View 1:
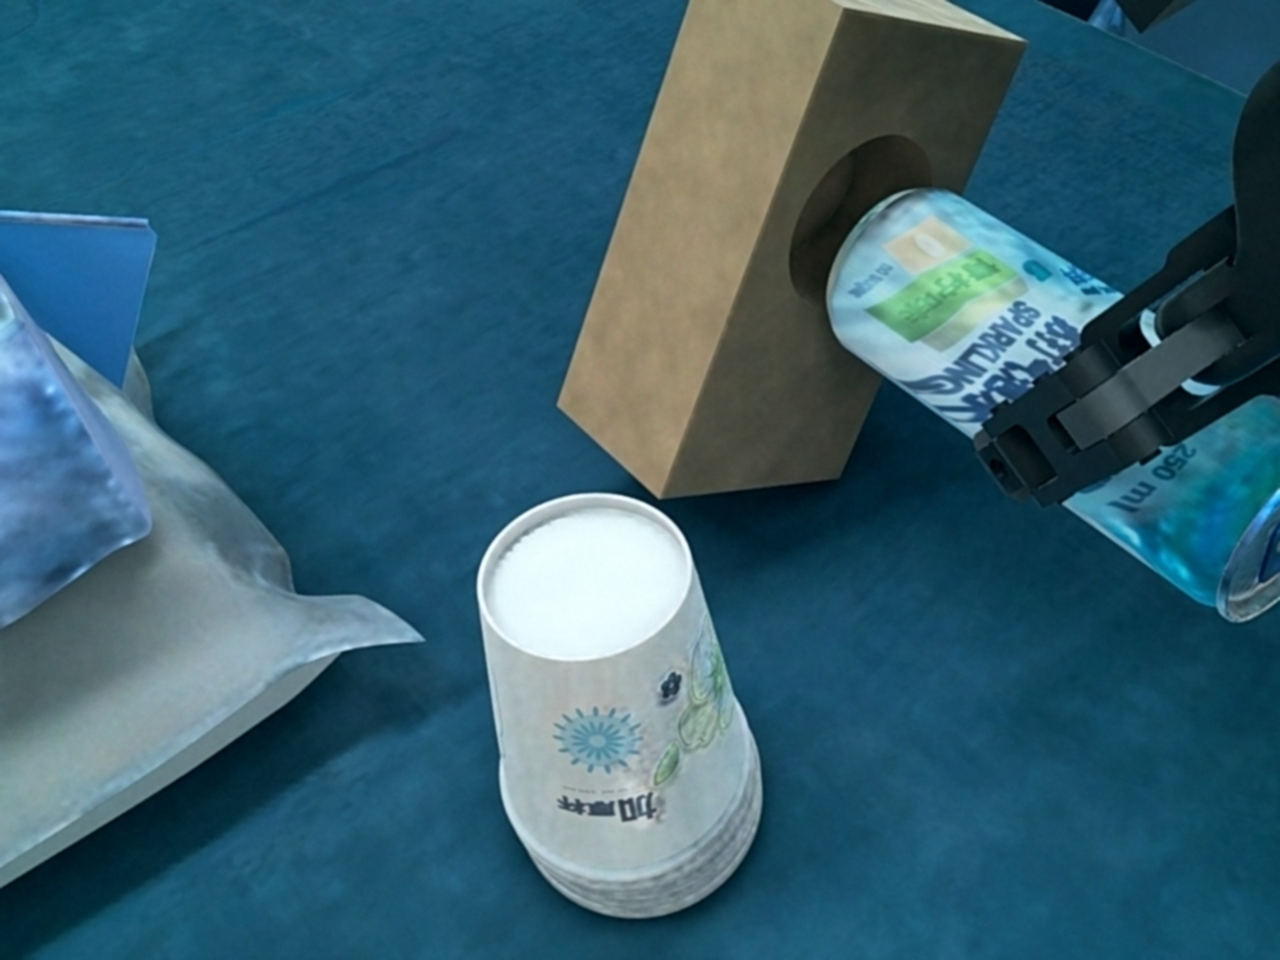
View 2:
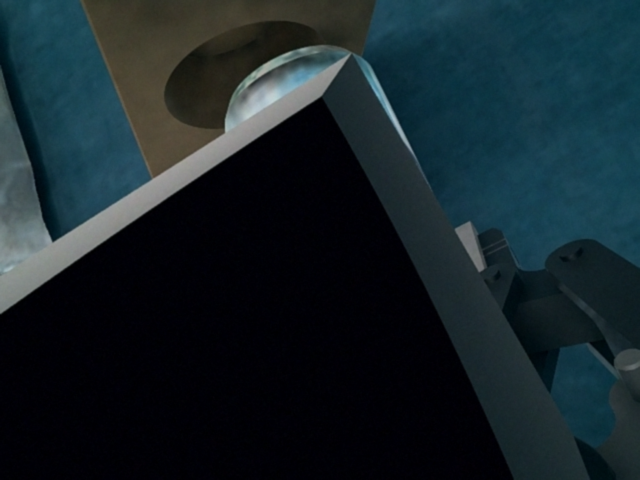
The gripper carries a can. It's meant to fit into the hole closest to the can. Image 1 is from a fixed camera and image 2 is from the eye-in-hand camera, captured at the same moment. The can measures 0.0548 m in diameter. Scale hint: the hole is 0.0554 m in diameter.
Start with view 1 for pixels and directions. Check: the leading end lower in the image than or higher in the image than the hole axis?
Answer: lower
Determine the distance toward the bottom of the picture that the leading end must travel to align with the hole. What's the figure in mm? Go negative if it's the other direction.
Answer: -5.5
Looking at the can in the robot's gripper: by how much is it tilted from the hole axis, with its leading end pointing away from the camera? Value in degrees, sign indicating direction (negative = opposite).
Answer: -2
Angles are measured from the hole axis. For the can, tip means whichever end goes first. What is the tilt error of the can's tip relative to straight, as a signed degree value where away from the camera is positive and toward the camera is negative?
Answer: -2°
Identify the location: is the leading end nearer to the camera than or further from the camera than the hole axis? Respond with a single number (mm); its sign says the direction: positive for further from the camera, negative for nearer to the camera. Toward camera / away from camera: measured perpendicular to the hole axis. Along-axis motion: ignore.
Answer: 18.5
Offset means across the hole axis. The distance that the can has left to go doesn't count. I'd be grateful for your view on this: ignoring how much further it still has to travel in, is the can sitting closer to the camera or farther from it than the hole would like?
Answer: farther
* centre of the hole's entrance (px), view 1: (861, 224)
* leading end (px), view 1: (884, 261)
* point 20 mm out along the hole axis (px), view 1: (909, 255)
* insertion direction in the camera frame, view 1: [-0.59, -0.54, 0.60]
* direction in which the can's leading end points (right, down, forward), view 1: [-0.60, -0.54, 0.58]
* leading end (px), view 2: (293, 90)
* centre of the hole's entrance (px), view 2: (248, 80)
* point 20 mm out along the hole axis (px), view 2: (269, 132)
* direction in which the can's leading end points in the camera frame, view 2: [-0.38, -0.89, 0.26]
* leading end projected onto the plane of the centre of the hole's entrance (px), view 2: (292, 87)
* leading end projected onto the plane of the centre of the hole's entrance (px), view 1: (882, 260)
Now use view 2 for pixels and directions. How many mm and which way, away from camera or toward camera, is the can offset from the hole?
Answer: 14.6 mm away from the camera.
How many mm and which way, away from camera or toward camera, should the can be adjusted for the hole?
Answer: 14.6 mm toward the camera.
